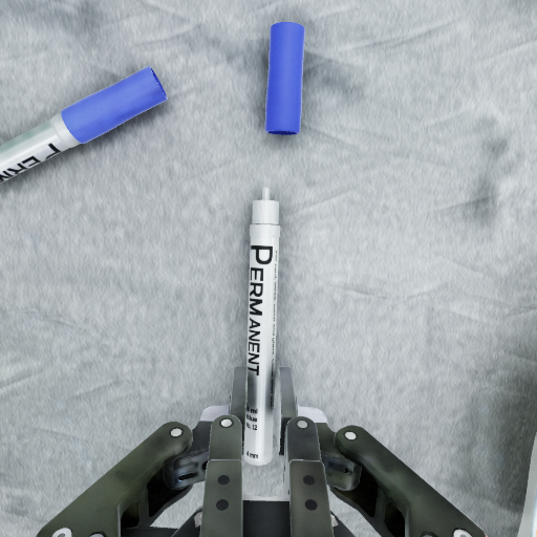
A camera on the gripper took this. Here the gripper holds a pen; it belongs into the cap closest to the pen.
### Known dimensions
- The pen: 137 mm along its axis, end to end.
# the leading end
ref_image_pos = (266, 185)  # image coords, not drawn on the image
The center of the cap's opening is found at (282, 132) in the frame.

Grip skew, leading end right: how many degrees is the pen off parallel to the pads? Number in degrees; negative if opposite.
-0.5
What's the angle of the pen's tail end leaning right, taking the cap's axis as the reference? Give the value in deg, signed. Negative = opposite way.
0.9
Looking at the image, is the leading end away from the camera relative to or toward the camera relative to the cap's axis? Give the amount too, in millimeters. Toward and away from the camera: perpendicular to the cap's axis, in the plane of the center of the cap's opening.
Can't tell exactly from this view: somewhere between 1 mm away and 17 mm away. I'd look again from closer, or from another side.
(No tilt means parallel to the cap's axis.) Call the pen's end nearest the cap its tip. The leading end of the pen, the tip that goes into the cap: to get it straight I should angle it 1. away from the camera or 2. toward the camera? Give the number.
2
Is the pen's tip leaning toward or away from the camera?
It's leaning away from the camera.
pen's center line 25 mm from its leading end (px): (264, 237)
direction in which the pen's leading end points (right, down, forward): [0.03, -1.00, -0.04]
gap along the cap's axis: 25 mm
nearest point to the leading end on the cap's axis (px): (279, 186)
